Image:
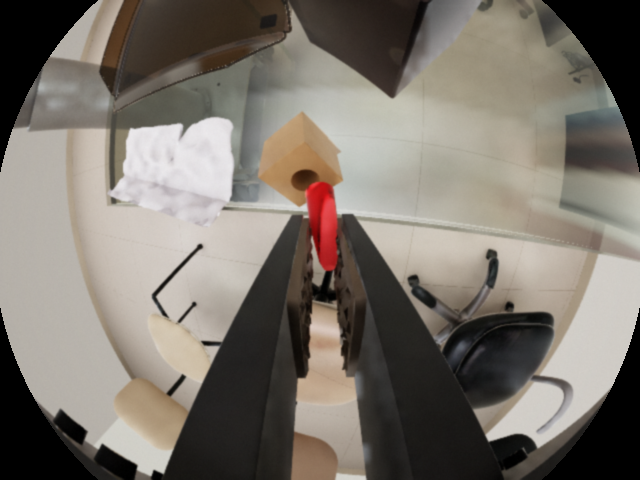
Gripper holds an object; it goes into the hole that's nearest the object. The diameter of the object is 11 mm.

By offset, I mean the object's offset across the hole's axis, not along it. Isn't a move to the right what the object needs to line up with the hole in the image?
No
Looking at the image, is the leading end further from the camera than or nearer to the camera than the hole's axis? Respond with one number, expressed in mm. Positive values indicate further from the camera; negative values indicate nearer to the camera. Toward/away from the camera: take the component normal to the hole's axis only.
-2.7
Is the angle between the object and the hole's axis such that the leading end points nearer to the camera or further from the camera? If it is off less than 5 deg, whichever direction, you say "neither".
neither
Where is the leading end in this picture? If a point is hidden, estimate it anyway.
[319, 192]
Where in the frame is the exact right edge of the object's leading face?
[334, 191]
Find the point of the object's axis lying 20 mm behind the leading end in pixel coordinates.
[325, 235]
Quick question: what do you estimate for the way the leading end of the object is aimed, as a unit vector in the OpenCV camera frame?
[-0.09, -0.82, 0.57]
